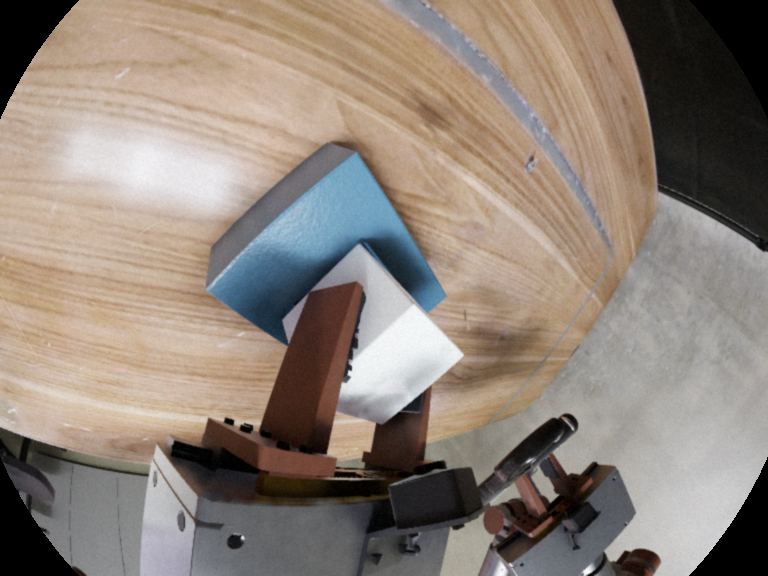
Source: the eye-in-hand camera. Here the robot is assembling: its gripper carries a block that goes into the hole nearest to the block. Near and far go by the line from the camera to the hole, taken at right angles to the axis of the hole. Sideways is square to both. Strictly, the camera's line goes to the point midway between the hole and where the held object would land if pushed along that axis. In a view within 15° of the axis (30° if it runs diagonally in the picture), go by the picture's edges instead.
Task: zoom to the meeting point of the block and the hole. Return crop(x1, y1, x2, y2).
crop(220, 110, 520, 410)
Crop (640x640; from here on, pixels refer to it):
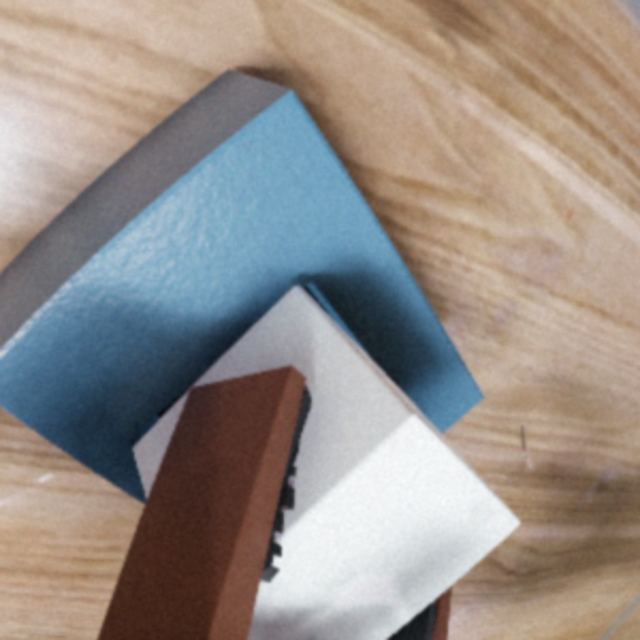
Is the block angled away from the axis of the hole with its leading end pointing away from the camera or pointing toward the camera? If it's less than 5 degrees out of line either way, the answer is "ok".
ok
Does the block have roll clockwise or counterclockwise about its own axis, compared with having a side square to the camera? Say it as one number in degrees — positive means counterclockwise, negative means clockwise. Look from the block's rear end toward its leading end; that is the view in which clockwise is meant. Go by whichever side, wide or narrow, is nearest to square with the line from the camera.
16
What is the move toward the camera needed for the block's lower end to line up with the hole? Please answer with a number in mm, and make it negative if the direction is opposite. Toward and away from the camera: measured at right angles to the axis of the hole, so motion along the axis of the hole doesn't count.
-4.3
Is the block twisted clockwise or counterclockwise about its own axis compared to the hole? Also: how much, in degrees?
5 degrees counterclockwise
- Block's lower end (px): [280, 421]
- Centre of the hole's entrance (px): [281, 425]
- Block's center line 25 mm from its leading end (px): [320, 486]
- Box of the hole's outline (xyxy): [126, 281, 410, 534]
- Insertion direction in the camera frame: [-0.44, -0.53, 0.73]
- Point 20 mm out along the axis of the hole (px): [312, 474]
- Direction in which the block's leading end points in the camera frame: [-0.43, -0.52, 0.74]
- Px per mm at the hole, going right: 3.9
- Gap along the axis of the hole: 3.3 mm
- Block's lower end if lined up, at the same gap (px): [286, 432]
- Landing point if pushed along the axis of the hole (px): [275, 413]
